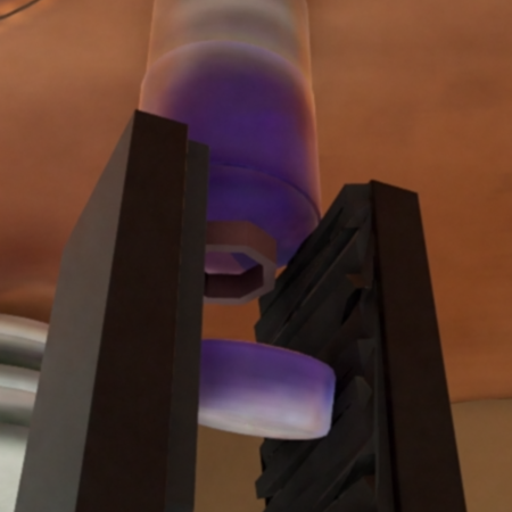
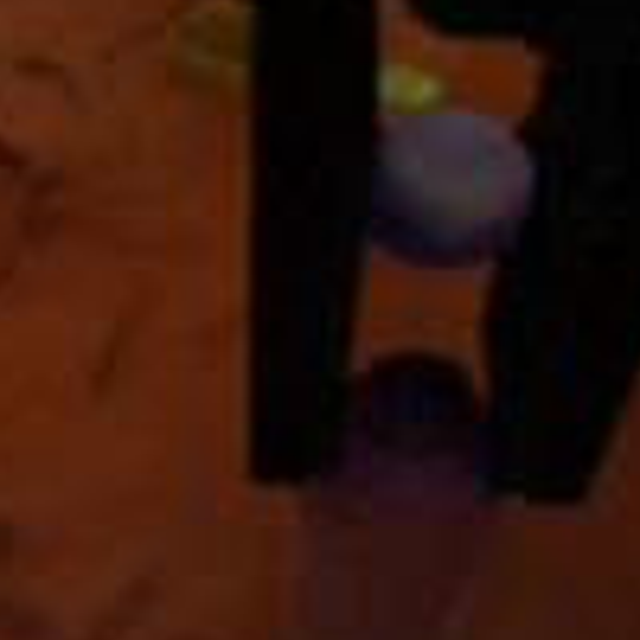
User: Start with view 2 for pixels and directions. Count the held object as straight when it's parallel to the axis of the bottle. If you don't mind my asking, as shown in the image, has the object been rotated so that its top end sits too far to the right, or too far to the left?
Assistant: Its top end sits 3° too far to the right.

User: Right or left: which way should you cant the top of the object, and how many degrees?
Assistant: Left, 3 degrees

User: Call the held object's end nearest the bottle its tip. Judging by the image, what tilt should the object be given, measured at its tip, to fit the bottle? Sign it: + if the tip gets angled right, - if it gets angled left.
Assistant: 3°

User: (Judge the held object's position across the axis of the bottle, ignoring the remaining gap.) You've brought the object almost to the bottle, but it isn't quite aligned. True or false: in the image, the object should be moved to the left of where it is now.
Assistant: False

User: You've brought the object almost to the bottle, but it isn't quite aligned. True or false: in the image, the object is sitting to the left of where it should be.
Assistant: True

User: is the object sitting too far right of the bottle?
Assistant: no

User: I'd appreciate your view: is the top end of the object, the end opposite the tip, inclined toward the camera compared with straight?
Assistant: Yes

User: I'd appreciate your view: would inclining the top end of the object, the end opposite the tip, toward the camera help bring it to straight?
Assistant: No

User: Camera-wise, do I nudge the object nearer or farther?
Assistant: nearer

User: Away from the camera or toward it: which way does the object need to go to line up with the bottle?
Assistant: toward
